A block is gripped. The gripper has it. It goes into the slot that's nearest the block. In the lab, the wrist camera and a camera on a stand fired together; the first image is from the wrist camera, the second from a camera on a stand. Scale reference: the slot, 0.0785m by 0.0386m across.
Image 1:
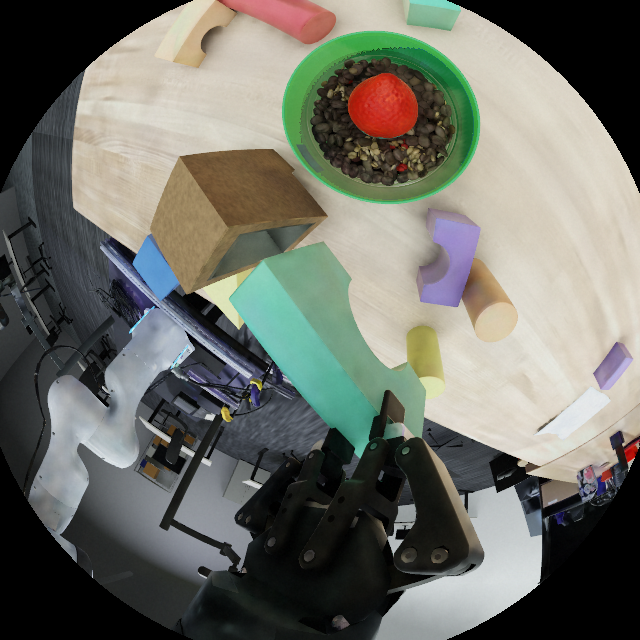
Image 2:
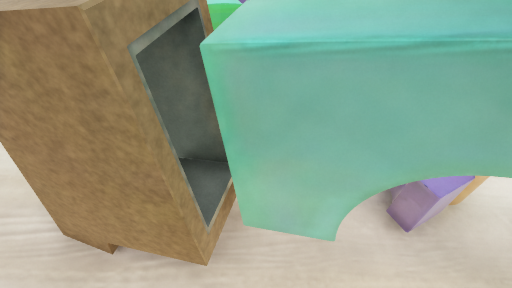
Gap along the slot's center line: 16.4 mm
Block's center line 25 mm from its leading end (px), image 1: (304, 295)
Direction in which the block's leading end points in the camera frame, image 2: [-0.95, -0.10, 0.29]
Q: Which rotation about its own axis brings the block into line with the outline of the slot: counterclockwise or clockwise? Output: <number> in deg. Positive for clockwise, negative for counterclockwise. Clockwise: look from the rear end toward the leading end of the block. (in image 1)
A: -2
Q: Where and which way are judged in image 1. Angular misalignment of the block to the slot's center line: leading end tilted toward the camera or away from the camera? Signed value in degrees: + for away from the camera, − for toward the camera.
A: -1
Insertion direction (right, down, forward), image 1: [-0.59, -0.80, -0.09]
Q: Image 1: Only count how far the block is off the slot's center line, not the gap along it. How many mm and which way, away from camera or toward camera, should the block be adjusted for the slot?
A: 2.9 mm away from the camera.
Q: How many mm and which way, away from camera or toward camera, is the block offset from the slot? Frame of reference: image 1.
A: 2.9 mm toward the camera.
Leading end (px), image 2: (243, 123)
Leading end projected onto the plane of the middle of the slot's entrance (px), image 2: (203, 120)
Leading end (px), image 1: (281, 264)
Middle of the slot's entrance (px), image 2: (203, 128)
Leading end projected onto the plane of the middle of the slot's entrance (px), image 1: (266, 245)
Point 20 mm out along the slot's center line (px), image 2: (252, 132)
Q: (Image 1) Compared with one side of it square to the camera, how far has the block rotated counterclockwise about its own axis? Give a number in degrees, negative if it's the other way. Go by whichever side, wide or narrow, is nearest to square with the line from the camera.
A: 33
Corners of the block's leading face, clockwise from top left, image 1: (262, 259), (323, 240), (292, 267), (227, 298)
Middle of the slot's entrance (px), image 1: (267, 246)
